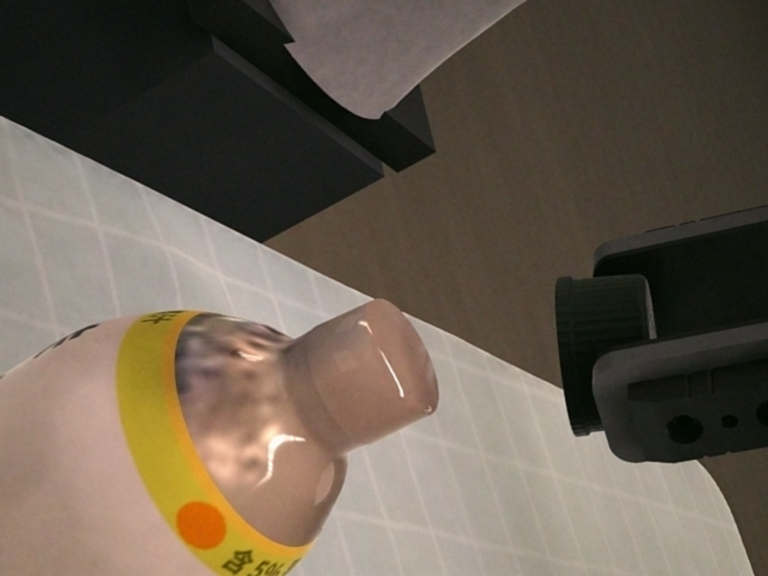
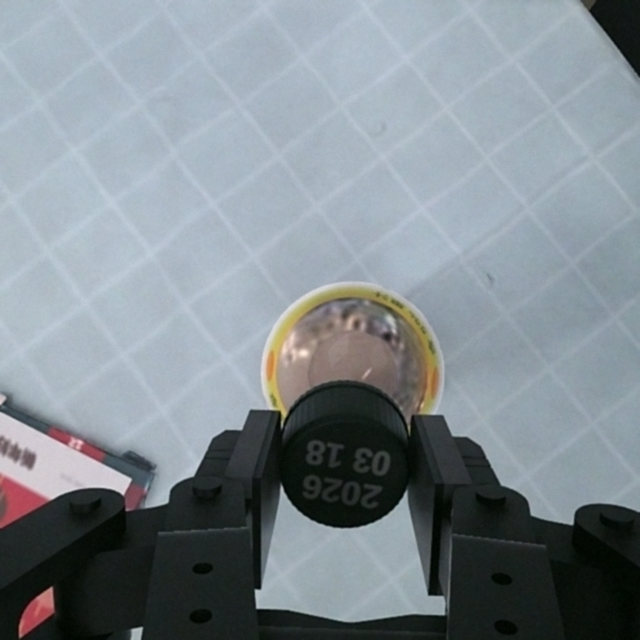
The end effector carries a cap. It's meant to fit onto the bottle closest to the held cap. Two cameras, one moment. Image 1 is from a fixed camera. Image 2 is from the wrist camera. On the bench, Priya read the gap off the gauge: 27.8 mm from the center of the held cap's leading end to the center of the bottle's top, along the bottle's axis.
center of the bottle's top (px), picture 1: [403, 356]
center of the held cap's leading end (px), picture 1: [566, 357]
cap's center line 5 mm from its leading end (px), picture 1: [592, 354]
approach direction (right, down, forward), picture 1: [-0.82, 0.42, 0.38]
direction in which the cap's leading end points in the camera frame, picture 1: [-0.98, 0.11, 0.18]
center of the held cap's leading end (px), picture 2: [344, 437]
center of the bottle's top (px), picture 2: [352, 374]
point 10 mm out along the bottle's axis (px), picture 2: [352, 375]
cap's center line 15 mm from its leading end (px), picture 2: [344, 471]
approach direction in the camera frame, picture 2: [0.04, 0.07, 1.00]
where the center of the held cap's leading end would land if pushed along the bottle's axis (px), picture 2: [345, 428]
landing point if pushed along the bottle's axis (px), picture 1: [445, 415]

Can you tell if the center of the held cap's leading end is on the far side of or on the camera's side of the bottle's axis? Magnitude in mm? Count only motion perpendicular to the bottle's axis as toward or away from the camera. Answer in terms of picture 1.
far side, 6.1 mm

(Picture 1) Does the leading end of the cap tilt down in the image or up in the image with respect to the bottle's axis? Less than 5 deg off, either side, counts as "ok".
up

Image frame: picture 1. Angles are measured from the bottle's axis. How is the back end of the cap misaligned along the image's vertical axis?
Tilted down

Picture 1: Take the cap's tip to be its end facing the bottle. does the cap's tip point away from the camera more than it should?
no

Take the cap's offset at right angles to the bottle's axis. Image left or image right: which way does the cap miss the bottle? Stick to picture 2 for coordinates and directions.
Image left

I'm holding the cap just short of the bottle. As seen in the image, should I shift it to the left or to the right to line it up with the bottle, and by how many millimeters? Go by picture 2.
To the right, 2.1 mm
